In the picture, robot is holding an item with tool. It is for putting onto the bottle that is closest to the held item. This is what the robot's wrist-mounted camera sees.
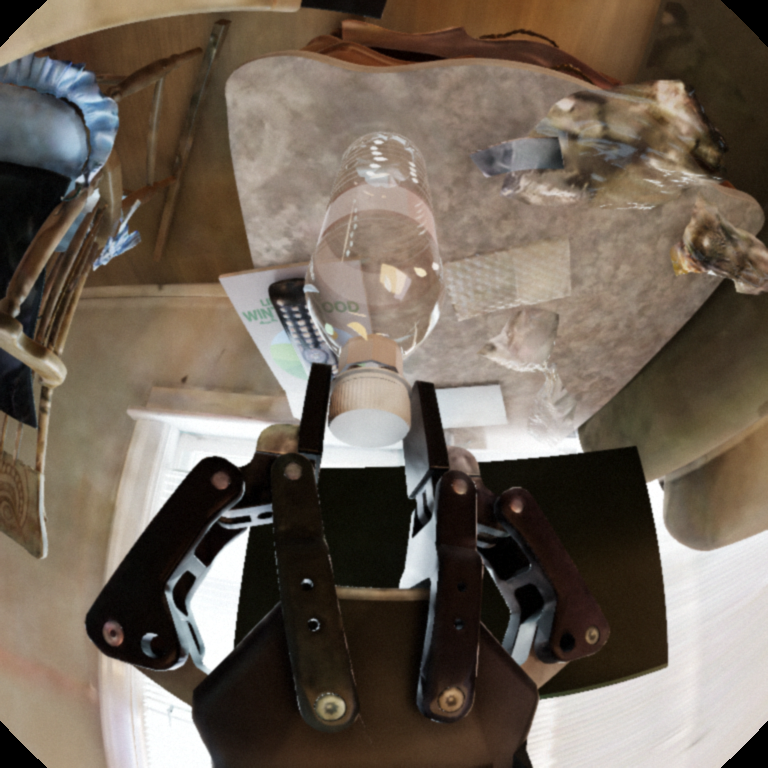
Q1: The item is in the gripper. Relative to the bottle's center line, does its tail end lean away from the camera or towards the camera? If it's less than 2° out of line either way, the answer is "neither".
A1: towards
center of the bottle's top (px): (370, 378)
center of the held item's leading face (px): (370, 393)
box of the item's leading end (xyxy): [328, 366, 411, 415]
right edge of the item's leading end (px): (411, 394)
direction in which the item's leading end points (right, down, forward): [0.00, -0.79, 0.61]
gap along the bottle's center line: 6.3 mm
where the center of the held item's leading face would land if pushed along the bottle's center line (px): (370, 378)
